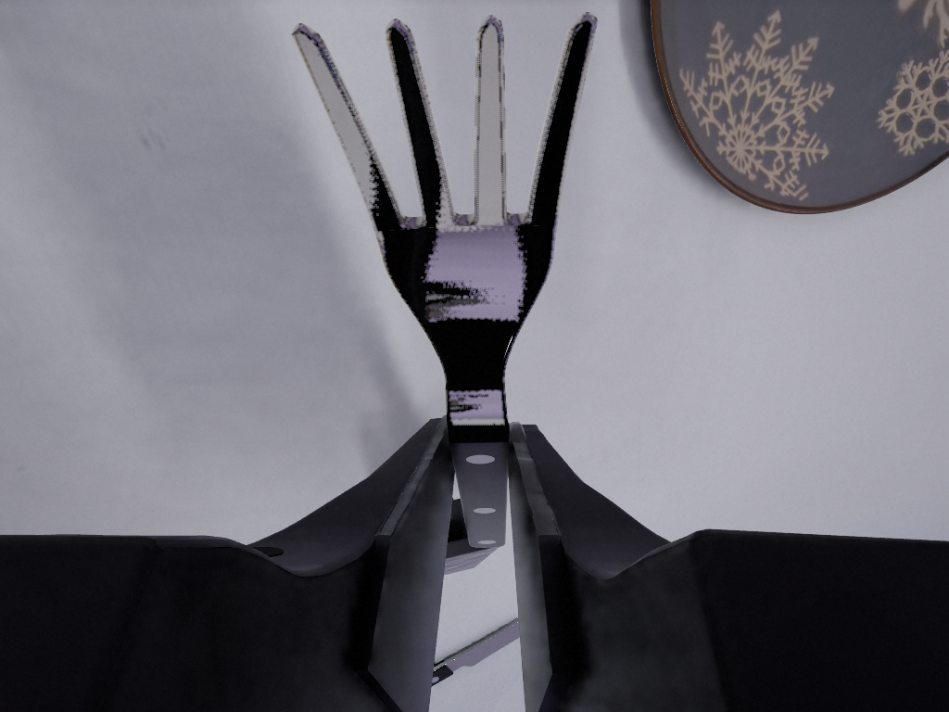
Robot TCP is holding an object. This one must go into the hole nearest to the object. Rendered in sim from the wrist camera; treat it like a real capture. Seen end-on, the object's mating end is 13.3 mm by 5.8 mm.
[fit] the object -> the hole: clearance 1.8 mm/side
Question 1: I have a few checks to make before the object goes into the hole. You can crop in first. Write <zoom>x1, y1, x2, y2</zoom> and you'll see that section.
<zoom>360, 470, 540, 650</zoom>
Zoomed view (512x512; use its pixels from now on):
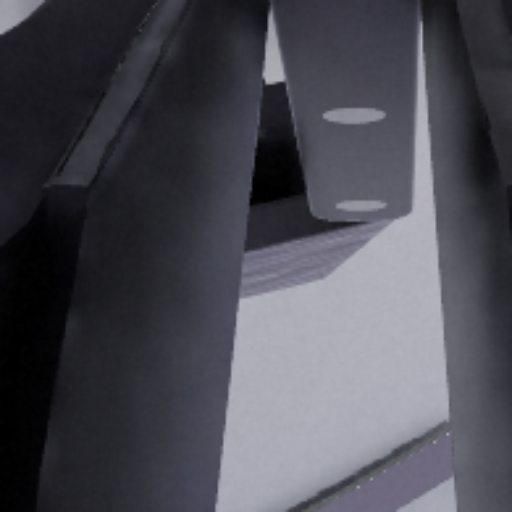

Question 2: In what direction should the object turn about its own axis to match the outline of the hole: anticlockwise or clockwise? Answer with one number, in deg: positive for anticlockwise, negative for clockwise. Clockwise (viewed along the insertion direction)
+14

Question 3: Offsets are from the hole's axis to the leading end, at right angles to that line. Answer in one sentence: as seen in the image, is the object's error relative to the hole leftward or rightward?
Its error is rightward.

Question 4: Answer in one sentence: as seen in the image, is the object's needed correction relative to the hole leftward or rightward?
Its needed correction is leftward.

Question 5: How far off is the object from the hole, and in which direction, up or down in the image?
5.4 mm down

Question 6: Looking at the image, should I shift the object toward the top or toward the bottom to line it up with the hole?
Shift it toward the top of the image.
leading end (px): (362, 201)
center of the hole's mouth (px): (284, 160)
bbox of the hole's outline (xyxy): [215, 112, 353, 210]
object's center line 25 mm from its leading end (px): (359, 159)
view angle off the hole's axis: 15 degrees
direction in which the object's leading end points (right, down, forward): [0.03, 0.46, 0.89]
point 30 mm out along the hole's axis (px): (325, 107)
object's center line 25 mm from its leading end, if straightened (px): (404, 161)
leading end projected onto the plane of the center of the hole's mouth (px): (358, 205)
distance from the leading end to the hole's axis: 11.2 mm
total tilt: 12 degrees
